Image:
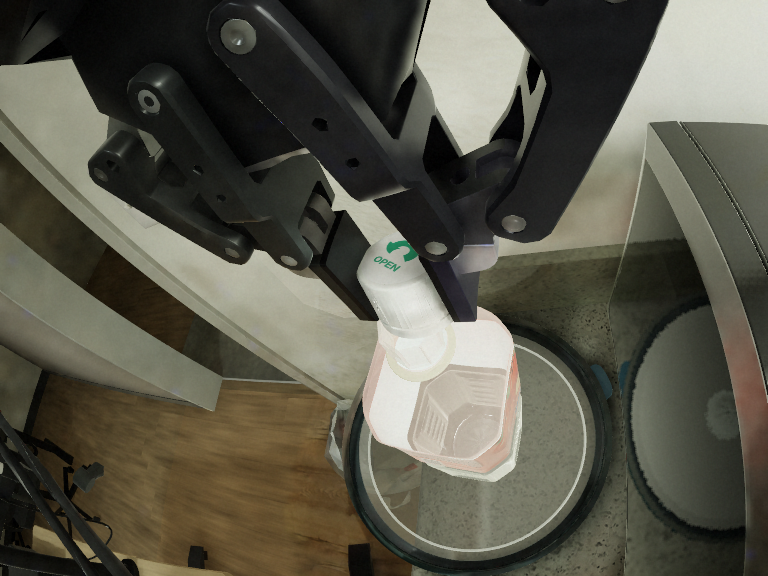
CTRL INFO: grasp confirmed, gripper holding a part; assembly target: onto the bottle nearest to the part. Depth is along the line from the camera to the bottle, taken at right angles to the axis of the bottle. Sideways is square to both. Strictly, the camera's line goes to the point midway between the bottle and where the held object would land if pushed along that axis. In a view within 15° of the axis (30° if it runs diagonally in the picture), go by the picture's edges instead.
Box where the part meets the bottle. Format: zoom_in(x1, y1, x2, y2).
zoom_in(340, 190, 560, 410)
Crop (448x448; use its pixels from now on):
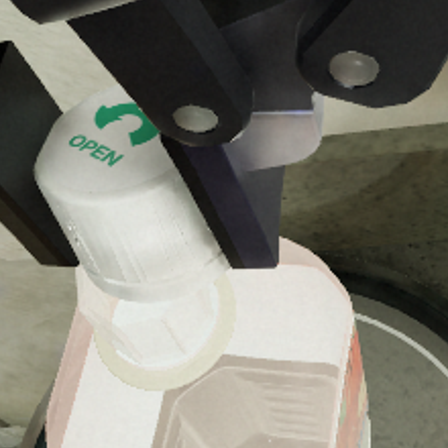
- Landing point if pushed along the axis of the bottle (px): (187, 271)

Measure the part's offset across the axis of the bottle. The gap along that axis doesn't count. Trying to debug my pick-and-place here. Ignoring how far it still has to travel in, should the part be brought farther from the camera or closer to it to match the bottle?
Farther

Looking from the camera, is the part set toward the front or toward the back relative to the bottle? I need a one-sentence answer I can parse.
It is set toward the front.
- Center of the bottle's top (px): (133, 273)
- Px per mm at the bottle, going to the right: 5.1
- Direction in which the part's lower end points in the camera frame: [0.34, 0.70, 0.63]

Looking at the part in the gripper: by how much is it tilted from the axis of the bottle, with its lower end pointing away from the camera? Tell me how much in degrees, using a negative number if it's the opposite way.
-12

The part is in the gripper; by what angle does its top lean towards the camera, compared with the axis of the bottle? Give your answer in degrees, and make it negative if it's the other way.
-12
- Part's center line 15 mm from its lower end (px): (142, 170)
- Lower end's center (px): (167, 232)
